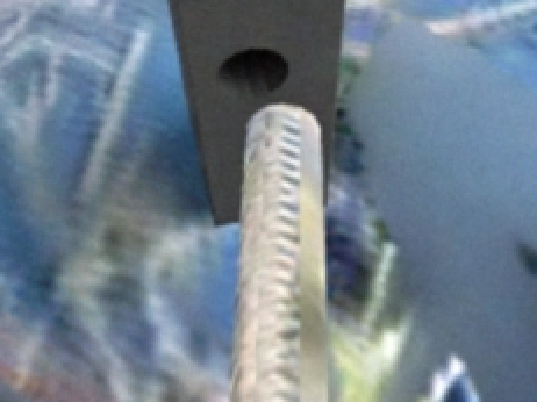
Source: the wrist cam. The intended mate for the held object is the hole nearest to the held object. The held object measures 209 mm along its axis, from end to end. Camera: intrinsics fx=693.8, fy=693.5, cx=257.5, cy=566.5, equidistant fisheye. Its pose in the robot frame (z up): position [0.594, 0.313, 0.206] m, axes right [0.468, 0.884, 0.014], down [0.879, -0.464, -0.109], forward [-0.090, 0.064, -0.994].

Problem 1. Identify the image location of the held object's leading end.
(283, 131)

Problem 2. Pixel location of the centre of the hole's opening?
(252, 74)

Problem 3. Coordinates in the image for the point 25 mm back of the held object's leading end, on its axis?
(282, 198)

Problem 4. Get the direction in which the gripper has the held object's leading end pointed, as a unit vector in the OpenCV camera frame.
[0.03, -0.96, 0.28]

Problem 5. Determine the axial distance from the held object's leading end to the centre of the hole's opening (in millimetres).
23.5

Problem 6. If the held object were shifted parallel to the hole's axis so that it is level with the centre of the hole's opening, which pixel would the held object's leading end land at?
(263, 71)

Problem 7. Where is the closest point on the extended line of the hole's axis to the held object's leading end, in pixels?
(272, 135)

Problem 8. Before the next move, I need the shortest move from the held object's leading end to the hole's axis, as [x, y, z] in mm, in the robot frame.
[-0.8, -2.8, -0.8]

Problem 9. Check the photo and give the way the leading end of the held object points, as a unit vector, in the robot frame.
[-0.85, 0.49, -0.17]

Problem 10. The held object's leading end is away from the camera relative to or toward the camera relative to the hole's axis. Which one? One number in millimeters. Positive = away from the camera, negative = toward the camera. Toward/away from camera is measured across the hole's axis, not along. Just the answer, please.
-0.1

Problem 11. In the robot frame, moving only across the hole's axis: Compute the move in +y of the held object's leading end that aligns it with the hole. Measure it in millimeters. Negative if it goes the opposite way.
-2.8

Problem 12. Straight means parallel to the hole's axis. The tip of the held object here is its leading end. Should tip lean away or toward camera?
toward

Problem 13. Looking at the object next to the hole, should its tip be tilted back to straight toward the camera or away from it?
Its tip should be tilted back toward the camera.

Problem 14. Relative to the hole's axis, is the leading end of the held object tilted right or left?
Right

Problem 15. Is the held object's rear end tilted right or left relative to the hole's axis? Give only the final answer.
Left
